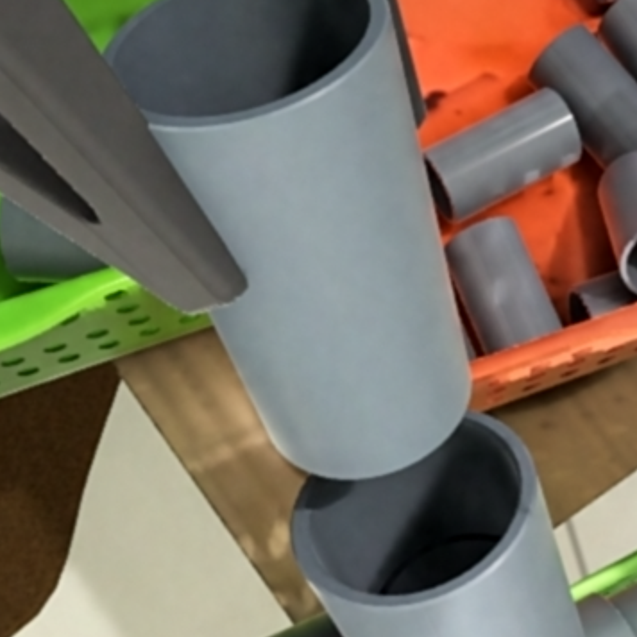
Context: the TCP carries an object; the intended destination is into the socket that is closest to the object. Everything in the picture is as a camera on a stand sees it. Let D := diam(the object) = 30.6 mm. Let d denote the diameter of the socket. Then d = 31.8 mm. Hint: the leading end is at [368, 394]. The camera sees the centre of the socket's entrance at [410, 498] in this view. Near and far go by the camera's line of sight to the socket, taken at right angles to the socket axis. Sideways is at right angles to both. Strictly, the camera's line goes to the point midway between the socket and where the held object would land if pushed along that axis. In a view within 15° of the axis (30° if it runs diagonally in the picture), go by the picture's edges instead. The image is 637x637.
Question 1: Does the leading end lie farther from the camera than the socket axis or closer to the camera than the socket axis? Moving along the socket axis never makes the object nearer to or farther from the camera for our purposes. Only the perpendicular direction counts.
Farther
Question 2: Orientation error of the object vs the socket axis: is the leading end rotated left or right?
Left
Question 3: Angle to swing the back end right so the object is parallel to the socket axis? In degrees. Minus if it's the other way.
-3
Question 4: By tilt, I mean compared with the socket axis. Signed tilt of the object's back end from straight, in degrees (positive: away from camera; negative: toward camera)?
-6°
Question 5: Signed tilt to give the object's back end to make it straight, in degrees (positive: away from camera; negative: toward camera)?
+6°
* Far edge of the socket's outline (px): [378, 428]
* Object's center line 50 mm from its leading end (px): [260, 91]
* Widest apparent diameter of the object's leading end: 211 px
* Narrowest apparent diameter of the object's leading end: 154 px
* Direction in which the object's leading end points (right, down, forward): [0.15, 0.60, 0.79]
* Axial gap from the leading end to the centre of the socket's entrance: 12.8 mm
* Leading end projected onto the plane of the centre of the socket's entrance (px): [393, 450]
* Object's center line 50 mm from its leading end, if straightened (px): [226, 81]
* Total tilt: 6°
